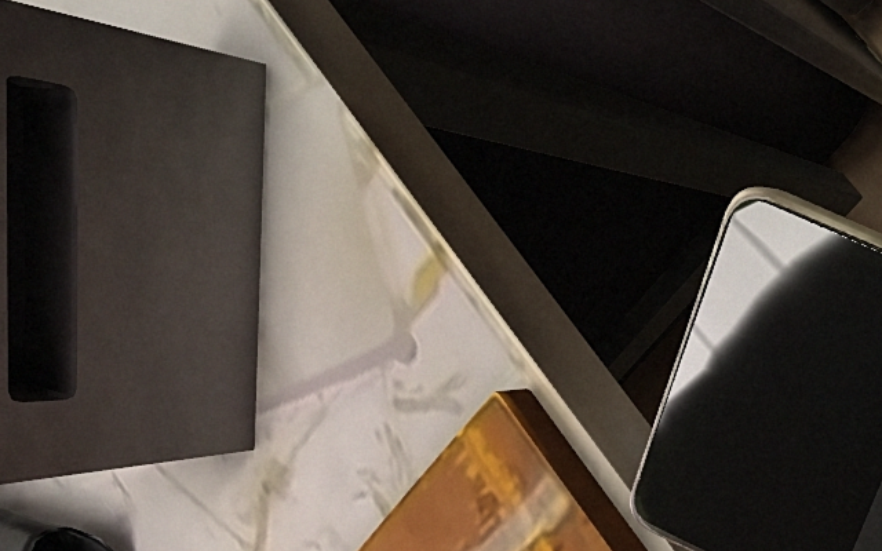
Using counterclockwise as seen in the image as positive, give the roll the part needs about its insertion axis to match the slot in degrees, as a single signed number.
-4.0
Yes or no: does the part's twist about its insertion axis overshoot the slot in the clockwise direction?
No
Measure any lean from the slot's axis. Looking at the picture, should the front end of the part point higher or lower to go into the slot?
lower
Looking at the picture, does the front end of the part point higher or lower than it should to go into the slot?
higher
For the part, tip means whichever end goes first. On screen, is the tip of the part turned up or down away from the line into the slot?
up
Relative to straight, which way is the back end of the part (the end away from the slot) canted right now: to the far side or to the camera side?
Far side
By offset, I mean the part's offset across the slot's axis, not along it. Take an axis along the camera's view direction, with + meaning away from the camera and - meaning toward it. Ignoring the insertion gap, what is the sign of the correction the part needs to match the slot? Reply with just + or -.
-
